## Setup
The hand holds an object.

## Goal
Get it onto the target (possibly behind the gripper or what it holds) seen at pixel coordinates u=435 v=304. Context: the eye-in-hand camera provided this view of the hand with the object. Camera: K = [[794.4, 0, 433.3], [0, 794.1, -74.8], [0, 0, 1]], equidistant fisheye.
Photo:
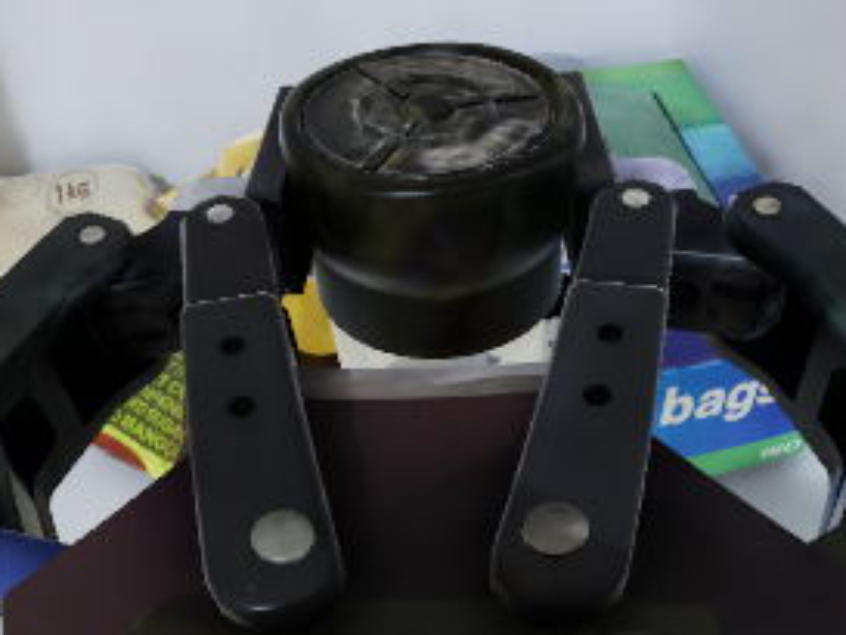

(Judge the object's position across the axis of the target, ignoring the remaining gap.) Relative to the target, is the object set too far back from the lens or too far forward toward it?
Too far back from the lens, 4 mm.
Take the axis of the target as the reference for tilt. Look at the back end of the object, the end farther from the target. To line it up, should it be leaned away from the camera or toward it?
Toward it
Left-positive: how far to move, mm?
1 mm
